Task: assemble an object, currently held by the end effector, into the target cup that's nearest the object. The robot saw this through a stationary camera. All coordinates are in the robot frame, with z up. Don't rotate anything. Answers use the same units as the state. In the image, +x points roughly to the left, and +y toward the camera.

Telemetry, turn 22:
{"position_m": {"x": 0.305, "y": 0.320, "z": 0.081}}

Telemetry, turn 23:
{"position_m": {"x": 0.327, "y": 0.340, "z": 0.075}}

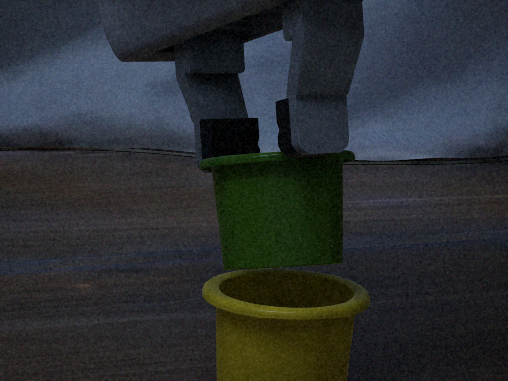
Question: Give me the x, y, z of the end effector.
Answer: {"x": 0.327, "y": 0.340, "z": 0.075}
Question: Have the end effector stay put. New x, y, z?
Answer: {"x": 0.327, "y": 0.340, "z": 0.075}
